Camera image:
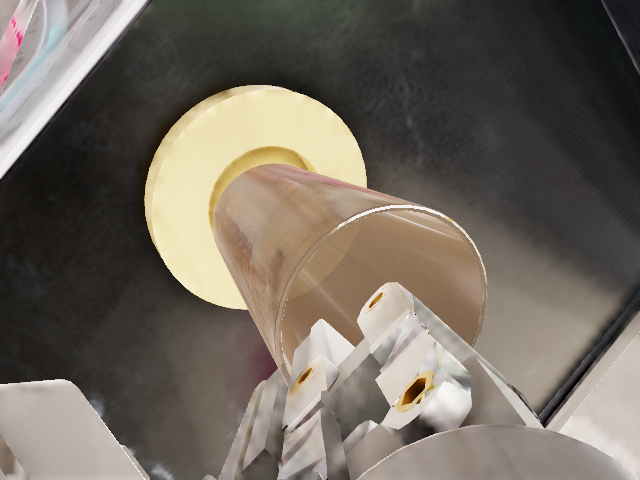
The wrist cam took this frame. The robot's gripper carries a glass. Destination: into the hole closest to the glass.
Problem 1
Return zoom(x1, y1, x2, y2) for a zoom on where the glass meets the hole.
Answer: zoom(100, 30, 440, 370)
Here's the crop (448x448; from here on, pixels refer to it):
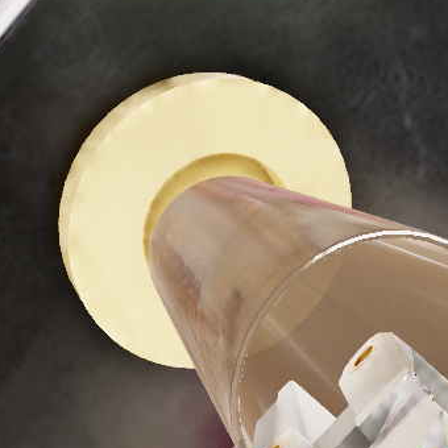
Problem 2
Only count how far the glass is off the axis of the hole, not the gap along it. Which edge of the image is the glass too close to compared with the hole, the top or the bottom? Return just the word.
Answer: bottom
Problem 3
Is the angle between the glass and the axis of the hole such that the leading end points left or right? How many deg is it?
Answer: Right, 5°
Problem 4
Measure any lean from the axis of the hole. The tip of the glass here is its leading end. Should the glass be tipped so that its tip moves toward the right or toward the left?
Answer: Its tip should move toward the left.
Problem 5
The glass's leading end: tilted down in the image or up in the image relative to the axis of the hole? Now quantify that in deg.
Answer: Down, 5°
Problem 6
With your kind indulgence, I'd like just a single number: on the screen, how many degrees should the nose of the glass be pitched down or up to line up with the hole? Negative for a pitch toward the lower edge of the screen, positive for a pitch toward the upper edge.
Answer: +5°
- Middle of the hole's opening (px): [221, 232]
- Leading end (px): [224, 251]
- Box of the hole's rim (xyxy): [143, 152, 293, 307]
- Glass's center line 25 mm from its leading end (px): [248, 271]
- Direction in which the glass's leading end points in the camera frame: [-0.36, -0.27, 0.89]
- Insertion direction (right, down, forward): [-0.44, -0.35, 0.83]
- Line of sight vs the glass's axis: 22°
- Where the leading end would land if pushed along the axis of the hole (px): [219, 247]
